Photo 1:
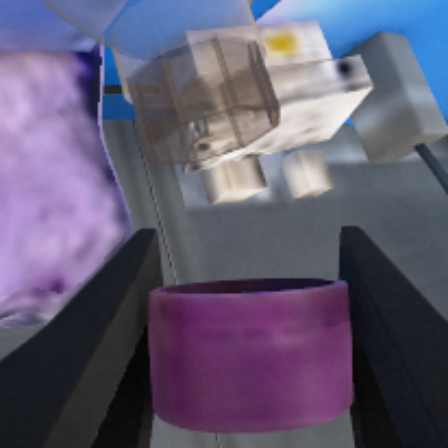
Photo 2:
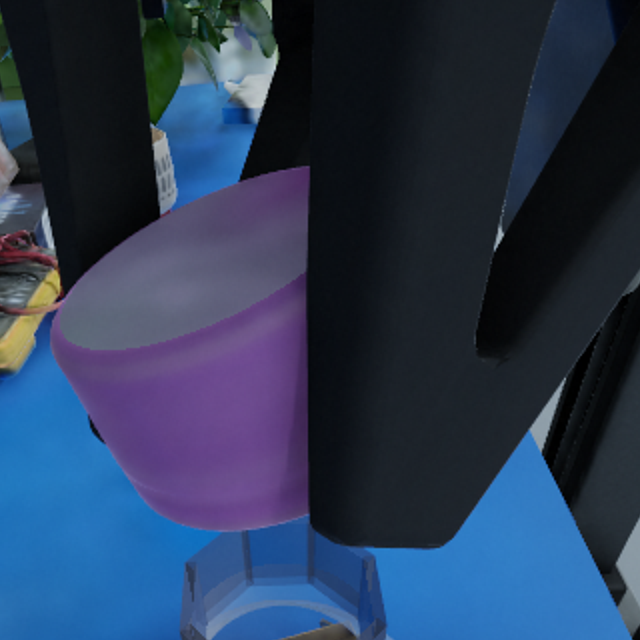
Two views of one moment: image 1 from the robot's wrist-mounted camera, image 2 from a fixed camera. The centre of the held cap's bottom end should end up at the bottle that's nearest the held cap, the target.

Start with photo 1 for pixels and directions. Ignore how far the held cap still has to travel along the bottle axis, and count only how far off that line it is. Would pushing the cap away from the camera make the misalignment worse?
No
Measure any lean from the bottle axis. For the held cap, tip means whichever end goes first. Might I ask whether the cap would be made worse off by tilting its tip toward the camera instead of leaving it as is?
Yes
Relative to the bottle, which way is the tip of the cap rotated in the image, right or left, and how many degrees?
Right, 15 degrees
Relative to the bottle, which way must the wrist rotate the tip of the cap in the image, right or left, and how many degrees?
Left, 15 degrees
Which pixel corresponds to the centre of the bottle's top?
(215,136)
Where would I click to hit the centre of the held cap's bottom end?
(248,285)
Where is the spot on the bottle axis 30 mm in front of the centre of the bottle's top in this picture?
(271,316)
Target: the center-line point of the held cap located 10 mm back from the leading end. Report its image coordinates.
(251,356)
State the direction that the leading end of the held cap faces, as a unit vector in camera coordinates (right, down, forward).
[-0.04, -0.97, 0.24]
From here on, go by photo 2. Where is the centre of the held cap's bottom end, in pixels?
(276,409)
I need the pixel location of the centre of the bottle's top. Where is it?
(280,591)
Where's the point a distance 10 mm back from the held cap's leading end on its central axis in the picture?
(236,322)
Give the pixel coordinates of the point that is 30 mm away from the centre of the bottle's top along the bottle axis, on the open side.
(270,388)
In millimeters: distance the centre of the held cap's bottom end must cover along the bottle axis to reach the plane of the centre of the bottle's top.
24.8 mm
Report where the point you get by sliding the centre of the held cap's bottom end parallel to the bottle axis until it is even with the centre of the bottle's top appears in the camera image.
(283,568)
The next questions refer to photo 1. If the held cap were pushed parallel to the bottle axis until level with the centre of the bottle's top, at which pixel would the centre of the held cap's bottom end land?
(202,135)
